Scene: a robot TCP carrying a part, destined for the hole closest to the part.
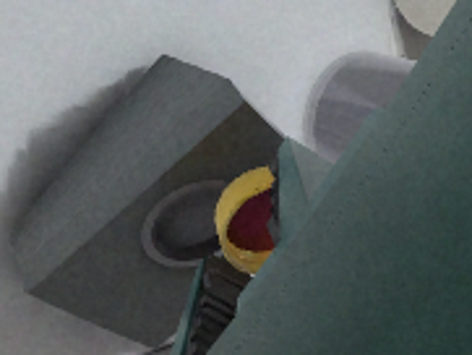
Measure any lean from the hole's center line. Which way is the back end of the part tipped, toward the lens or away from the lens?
Toward the lens
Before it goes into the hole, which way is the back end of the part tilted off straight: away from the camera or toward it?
The back end is tilted 11° toward the camera.
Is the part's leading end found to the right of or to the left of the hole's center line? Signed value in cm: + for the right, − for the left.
1.7
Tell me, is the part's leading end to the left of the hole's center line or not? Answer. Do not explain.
no
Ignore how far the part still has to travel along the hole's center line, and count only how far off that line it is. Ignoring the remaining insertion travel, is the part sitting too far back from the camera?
No.
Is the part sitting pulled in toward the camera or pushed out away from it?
Pulled in toward the camera, 14 mm.
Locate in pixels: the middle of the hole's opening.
[198, 226]
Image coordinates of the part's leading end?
[263, 208]
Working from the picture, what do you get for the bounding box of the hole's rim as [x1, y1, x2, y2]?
[151, 188, 243, 260]
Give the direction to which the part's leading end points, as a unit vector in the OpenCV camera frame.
[-0.33, -0.28, 0.90]
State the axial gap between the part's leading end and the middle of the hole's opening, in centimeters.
1.8
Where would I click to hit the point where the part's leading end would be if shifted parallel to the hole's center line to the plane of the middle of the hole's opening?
[235, 164]
